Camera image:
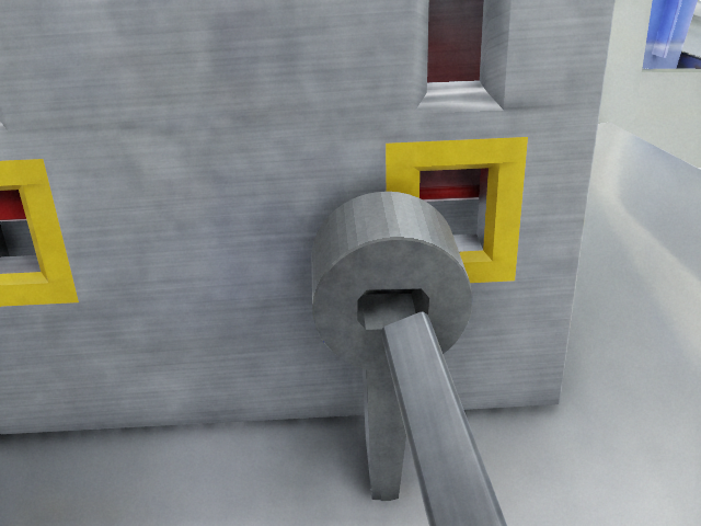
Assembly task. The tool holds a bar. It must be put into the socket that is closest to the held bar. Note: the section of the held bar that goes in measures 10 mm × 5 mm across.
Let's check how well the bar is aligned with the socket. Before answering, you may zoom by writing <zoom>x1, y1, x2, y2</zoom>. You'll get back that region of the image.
<zoom>310, 290, 510, 490</zoom>
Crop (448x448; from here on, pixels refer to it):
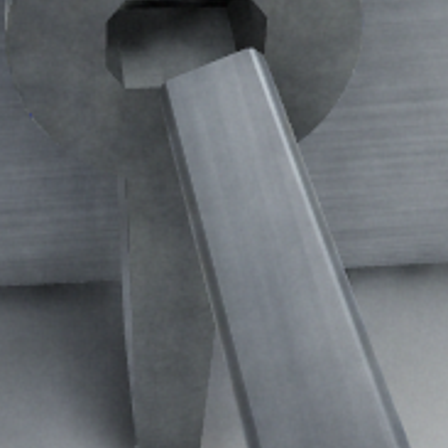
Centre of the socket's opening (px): (186, 42)
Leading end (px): (213, 80)
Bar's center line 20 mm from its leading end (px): (252, 206)
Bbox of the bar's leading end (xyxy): [157, 42, 269, 118]
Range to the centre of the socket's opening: 16.0 cm
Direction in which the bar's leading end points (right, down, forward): [-0.09, -0.42, 0.90]
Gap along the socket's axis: 5.4 mm
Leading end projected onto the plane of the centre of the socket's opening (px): (206, 46)
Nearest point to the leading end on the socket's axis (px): (192, 76)

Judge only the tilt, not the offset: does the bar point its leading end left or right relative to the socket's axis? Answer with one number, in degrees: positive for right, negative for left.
-3

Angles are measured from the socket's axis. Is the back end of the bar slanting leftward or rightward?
It slants rightward.

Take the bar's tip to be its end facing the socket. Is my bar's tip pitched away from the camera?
Yes.

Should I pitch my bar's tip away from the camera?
No.

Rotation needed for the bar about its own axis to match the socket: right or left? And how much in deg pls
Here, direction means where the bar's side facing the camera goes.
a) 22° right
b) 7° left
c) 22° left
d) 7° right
a

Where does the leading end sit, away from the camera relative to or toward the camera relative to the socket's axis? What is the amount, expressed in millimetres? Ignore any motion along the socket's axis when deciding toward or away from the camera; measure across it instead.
Away, 0.9 mm

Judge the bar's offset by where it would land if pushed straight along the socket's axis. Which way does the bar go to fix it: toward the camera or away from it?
Toward the camera, 0.9 mm.

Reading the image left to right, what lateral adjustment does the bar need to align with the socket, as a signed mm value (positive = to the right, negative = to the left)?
-1.8 mm

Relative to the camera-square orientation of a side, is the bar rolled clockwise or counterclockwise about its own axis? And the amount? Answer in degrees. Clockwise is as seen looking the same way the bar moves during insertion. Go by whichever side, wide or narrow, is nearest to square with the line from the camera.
Counterclockwise, 5°
